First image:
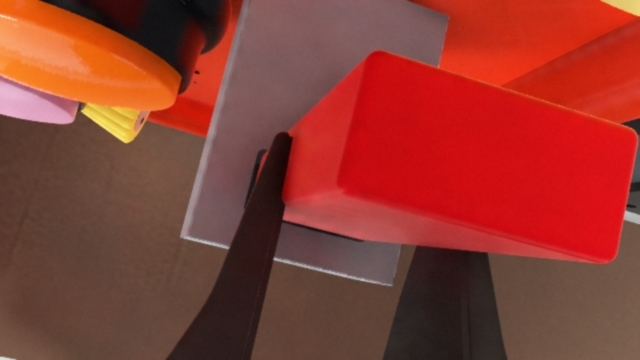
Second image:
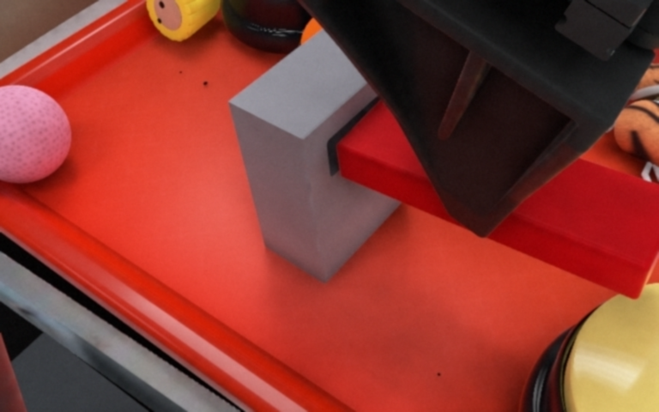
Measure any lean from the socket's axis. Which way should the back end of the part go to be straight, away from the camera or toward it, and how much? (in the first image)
Away from the camera, 4 degrees.
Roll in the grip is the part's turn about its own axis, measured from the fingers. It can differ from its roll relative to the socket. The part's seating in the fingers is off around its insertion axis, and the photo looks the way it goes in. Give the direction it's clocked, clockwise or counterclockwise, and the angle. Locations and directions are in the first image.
clockwise, 2°
